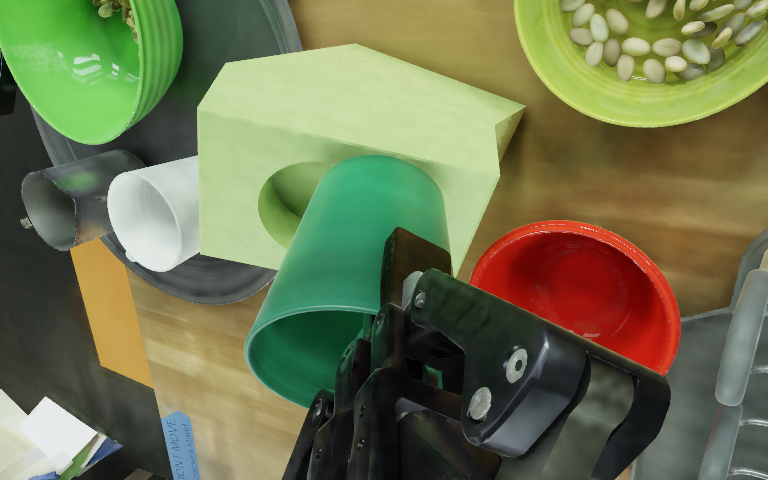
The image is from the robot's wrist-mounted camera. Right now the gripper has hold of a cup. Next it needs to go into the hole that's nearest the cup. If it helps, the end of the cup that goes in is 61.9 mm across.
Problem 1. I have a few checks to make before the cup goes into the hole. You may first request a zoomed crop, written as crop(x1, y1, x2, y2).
crop(220, 0, 630, 410)
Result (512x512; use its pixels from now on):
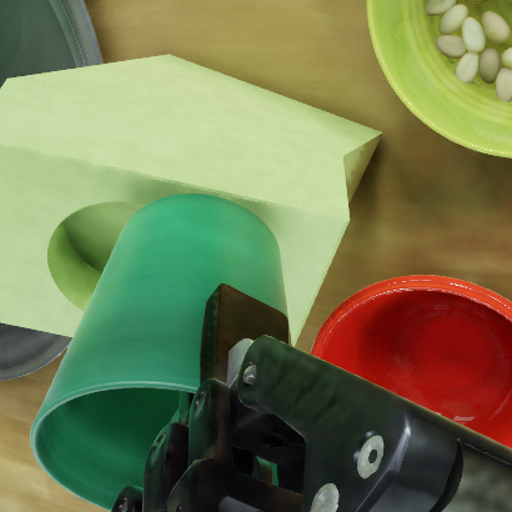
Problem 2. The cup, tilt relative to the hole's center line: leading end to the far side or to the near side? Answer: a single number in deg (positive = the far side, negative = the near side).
-5
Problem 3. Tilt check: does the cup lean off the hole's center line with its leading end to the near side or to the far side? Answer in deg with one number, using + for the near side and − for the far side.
5
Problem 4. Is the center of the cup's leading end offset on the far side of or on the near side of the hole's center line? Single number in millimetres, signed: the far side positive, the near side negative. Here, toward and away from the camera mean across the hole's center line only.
-24.6
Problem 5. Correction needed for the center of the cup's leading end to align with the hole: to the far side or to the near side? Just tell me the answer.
Far side
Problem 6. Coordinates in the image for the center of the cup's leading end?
(199, 252)
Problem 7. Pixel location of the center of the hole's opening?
(128, 269)
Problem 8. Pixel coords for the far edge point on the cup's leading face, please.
(187, 303)
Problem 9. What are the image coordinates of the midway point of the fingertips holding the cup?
(234, 318)
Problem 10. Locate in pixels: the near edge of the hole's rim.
(138, 203)
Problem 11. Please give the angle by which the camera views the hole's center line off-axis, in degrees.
42°
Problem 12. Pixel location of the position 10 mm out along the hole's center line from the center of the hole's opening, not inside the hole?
(124, 286)
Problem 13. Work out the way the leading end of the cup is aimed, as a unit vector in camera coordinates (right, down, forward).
[0.10, -0.74, 0.66]
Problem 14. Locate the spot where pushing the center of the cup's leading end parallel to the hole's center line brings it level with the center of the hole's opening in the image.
(202, 232)
